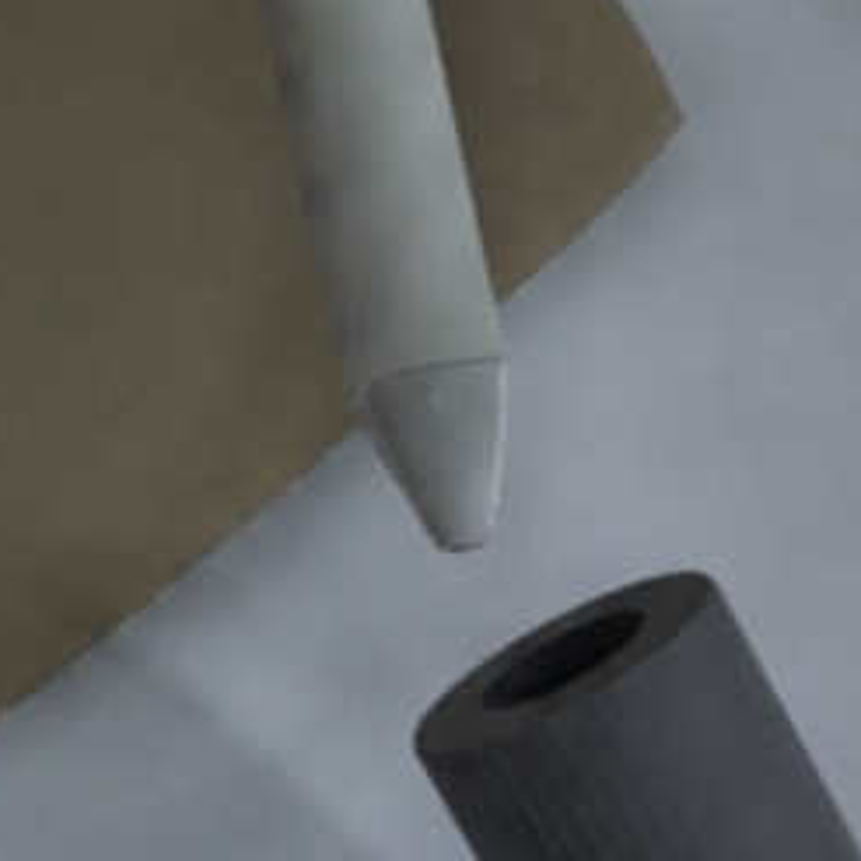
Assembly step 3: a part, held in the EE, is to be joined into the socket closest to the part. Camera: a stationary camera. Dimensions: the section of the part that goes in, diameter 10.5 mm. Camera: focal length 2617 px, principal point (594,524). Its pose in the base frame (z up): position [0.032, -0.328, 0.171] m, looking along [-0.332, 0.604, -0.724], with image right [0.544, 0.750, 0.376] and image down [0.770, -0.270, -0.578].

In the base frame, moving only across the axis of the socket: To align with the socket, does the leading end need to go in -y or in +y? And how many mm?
+y, 2 mm
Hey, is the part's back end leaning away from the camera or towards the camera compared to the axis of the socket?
Away
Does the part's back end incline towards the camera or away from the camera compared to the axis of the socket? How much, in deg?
Away, 16.6°
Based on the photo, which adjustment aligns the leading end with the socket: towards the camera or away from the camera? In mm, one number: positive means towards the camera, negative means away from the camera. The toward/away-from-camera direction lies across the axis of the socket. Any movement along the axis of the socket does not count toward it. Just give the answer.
-1
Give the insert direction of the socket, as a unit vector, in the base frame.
[0.84, 0.25, -0.47]
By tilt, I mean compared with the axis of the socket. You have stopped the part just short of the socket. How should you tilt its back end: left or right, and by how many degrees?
Left, 16.6°
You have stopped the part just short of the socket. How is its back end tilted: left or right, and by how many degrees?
Right, 16.6°
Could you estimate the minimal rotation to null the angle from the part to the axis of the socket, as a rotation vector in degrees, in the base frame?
[10, 4, 21]
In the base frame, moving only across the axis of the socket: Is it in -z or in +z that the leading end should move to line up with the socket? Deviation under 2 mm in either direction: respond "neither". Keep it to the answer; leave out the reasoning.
neither
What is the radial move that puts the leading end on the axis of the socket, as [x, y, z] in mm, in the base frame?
[-0.4, 2.2, 0.4]
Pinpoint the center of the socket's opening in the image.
(561,659)
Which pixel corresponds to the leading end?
(464,549)
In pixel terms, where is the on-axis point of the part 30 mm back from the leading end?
(363,93)
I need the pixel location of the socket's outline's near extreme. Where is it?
(574,680)
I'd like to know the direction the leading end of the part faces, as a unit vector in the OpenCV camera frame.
[0.22, 0.97, -0.08]
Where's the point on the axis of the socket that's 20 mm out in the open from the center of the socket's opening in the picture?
(411,389)
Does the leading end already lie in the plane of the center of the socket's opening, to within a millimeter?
No
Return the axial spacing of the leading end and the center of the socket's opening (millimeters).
10 mm
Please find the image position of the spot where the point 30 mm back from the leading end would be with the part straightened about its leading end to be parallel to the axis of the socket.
(227,126)
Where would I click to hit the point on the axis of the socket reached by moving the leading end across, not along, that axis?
(490,530)
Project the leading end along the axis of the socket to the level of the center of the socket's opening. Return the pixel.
(536,678)
